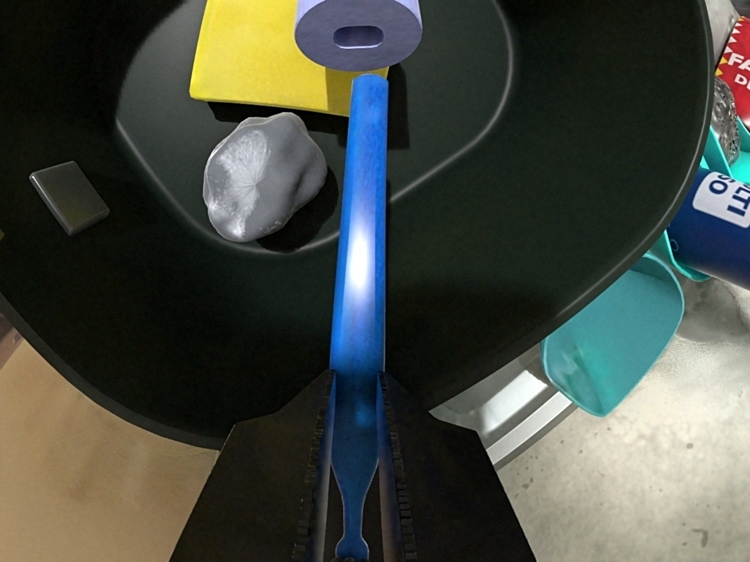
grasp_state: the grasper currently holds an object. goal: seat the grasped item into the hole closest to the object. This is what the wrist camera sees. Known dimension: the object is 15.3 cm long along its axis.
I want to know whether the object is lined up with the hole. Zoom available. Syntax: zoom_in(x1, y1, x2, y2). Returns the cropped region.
zoom_in(240, 0, 480, 240)
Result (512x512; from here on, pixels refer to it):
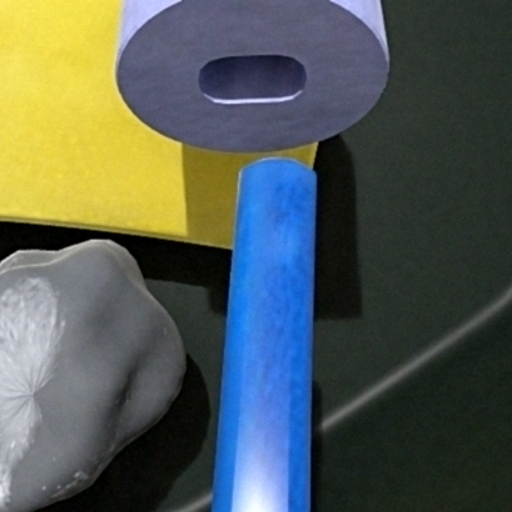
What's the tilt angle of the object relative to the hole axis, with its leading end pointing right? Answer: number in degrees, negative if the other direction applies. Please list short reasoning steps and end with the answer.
Leading end at [278, 165]
30 mm back along its center line: [266, 406]
If it were straight, that would be at [288, 400]
The difference has a component of 21.5 px left
At about 9.46 px/mm, that's 21.5 / 9.46 = 2.3 mm
Its back end leans asin(2.3 / 30) = 4° that way, so its leading end points right
Answer: 4
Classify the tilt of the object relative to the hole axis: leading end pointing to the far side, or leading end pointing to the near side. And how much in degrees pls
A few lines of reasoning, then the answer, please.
Leading end at [278, 165]
30 mm back along its center line: [266, 406]
If it were straight, that would be at [288, 400]
The difference has a component of 6.4 px to the far side
At about 2.75 px/mm, that's 6.4 / 2.75 = 2.3 mm
Its back end leans asin(2.3 / 30) = 4° that way, so its leading end points to the near side
Answer: 4 degrees to the near side
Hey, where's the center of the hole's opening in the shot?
[252, 79]
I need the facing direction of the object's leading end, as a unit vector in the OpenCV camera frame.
[0.04, -1.00, -0.04]
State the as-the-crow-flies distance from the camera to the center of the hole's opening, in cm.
10.1 cm
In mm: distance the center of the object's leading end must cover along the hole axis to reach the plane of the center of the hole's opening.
13.8 mm
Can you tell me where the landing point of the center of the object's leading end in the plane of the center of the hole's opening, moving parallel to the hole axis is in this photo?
[274, 81]
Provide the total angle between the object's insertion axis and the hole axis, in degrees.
6
